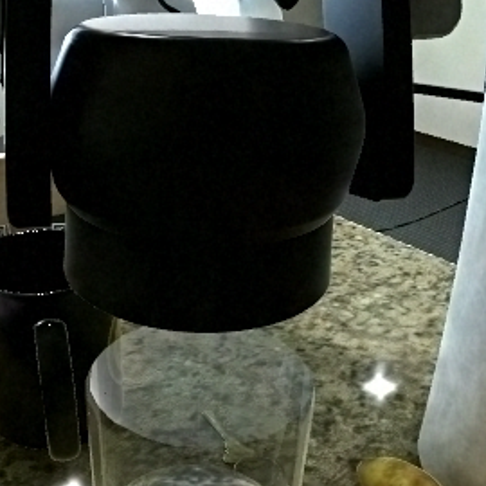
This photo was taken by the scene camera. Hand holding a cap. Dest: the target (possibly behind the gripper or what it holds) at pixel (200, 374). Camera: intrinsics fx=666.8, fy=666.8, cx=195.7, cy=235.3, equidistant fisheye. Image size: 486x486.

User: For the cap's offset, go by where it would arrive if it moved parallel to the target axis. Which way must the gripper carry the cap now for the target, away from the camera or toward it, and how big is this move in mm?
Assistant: Toward the camera, 2.8 mm.
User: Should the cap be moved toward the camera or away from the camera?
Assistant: toward the camera
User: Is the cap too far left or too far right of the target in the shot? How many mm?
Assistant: Left, 1.2 mm
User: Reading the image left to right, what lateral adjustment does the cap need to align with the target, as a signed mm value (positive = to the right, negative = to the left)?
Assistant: +1.2 mm
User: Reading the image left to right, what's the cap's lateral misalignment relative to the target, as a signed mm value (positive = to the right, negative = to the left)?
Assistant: -1.2 mm
